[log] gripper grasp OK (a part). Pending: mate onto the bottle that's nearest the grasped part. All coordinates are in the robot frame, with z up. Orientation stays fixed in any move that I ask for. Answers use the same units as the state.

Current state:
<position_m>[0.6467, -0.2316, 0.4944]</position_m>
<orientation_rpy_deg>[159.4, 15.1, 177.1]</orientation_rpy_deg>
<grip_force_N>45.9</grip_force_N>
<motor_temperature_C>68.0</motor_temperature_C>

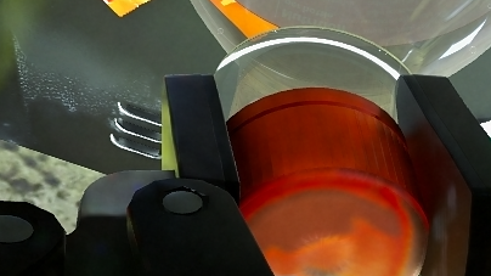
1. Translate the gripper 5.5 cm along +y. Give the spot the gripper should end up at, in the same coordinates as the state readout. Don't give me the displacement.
[0.6467, -0.1766, 0.4944]
